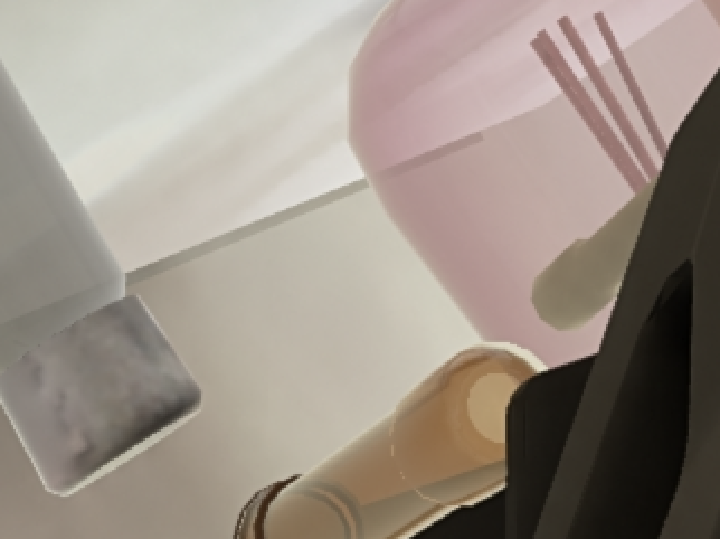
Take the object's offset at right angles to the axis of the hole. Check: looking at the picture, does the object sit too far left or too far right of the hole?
Too far left
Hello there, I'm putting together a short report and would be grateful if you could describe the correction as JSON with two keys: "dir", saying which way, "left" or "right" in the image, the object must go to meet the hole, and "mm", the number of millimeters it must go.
{"dir": "right", "mm": 4.9}
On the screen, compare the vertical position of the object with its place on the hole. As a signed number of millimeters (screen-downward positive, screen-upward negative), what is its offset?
+1.3 mm
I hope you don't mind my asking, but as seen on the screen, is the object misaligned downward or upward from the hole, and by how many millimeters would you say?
Downward, 1.3 mm
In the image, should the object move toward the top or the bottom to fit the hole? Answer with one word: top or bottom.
top
